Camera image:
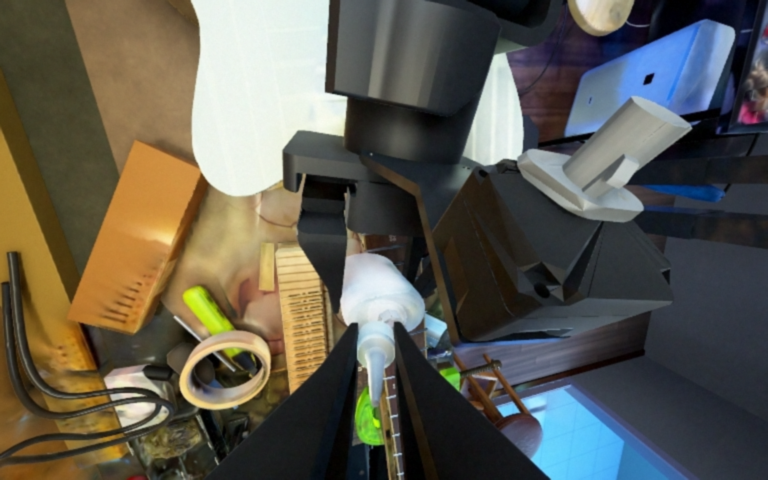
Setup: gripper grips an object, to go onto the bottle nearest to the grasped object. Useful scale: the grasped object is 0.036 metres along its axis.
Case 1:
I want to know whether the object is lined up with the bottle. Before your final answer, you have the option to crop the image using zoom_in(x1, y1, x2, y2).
zoom_in(320, 290, 450, 420)
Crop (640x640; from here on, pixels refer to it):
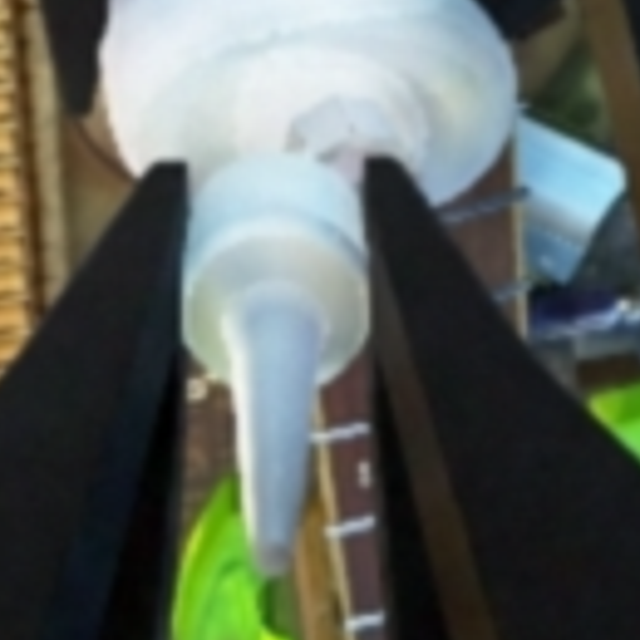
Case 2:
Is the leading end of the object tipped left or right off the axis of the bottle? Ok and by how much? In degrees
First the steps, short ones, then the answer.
Leading end at (276, 236)
30 mm back along its center line: (273, 493)
If it were straight, that would be at (366, 505)
The difference has a component of 81.9 px left
At about 15.6 px/mm, that's 81.9 / 15.6 = 5.3 mm
Its back end leans asin(5.3 / 30) = 10° that way, so its leading end points right
Final answer: 10° right
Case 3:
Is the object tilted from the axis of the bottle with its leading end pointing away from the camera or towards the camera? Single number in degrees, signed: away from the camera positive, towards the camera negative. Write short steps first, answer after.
Leading end at (276, 236)
30 mm back along its center line: (273, 493)
If it were straight, that would be at (366, 505)
The difference has a component of 43.7 px towards the camera
At about 12.16 px/mm, that's 43.7 / 12.16 = 3.6 mm
Its back end leans asin(3.6 / 30) = 7° that way, so its leading end points away from the camera
Final answer: 7
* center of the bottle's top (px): (360, 191)
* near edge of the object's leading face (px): (245, 156)
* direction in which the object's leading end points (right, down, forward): [-0.02, -0.17, 0.99]
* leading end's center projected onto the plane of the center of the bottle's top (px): (266, 206)
